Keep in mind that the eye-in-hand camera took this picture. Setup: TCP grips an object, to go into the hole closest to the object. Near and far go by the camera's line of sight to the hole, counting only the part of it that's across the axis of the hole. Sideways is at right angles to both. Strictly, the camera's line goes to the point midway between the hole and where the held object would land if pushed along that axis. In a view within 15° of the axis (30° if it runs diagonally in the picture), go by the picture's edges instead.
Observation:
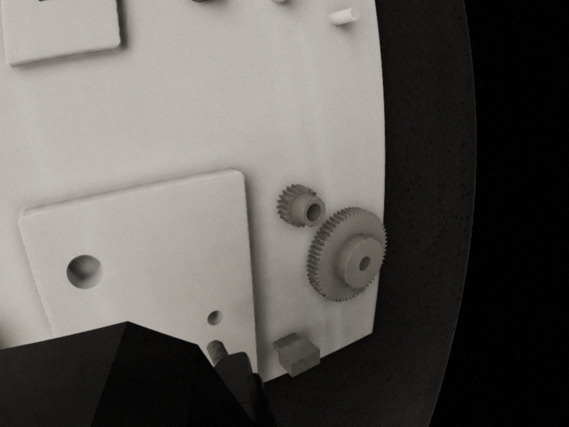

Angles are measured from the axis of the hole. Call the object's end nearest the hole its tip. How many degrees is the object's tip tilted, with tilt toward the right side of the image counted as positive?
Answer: 6°

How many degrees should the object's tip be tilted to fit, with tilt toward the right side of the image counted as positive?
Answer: -6°

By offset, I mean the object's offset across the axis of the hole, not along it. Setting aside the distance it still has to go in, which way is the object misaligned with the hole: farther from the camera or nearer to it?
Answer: Nearer

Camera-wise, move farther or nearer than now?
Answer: Farther

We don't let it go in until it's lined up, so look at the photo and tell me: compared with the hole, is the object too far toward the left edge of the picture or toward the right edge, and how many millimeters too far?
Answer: Toward the left edge, 8 mm

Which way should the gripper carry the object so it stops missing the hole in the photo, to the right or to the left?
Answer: It should carry it to the right.
